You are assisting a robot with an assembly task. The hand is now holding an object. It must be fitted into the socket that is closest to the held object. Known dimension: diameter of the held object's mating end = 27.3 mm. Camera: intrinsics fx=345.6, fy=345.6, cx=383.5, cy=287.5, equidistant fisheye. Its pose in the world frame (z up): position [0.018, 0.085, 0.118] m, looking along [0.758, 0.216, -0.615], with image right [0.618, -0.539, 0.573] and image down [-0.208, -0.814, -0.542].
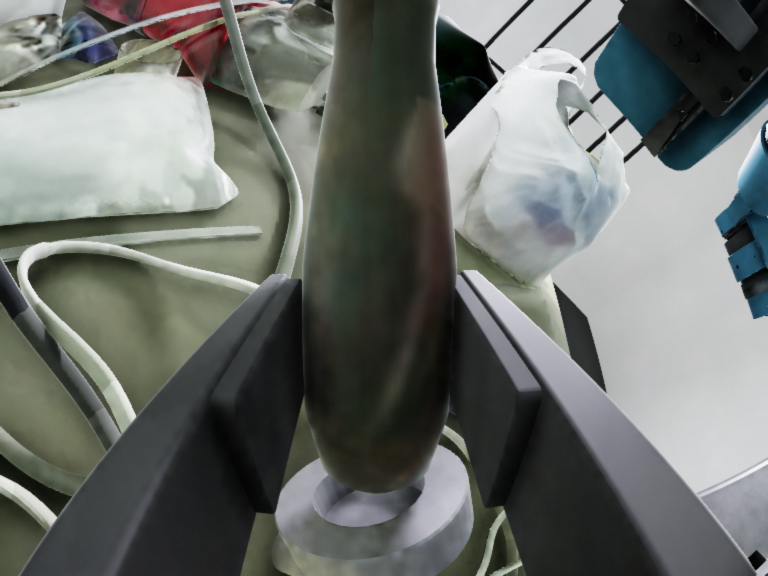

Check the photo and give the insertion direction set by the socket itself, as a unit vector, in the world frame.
[0.00, -0.89, -0.46]
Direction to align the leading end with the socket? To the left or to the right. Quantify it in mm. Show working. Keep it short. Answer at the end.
Leading end at (375, 479), socket at (367, 487)
Gap along the axis ≈ 2.5 mm
Pushed straight in, it lands at (377, 487)
Its miss has a component of 9.4 px to the right
Scale that way ≈ 3.91 px/mm
Offset = 9.4 / 3.91 = 2.4 mm
=> left, 2.4 mm
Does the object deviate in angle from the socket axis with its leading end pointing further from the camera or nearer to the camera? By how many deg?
further, 6°
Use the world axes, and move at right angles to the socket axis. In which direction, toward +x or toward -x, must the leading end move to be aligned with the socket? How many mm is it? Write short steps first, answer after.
Move to the right ≈ -2.4 mm, along [0.78, -0.29, 0.56]
Move further from the camera ≈ 0.9 mm, along [0.63, 0.36, -0.69]
x: -2.4 × 0.78 + 0.9 × 0.63 = -1.3 mm
=> -x, 1.3 mm
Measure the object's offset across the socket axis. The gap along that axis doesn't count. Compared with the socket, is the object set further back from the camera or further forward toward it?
Further forward
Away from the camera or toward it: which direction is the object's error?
Toward the camera.
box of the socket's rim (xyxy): [312, 456, 424, 526]
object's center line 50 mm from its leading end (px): (379, 280)
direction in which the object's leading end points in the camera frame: [-0.03, 0.99, 0.14]
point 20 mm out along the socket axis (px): (347, 422)
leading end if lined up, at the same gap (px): (365, 480)
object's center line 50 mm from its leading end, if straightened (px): (322, 284)
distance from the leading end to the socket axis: 2.6 mm
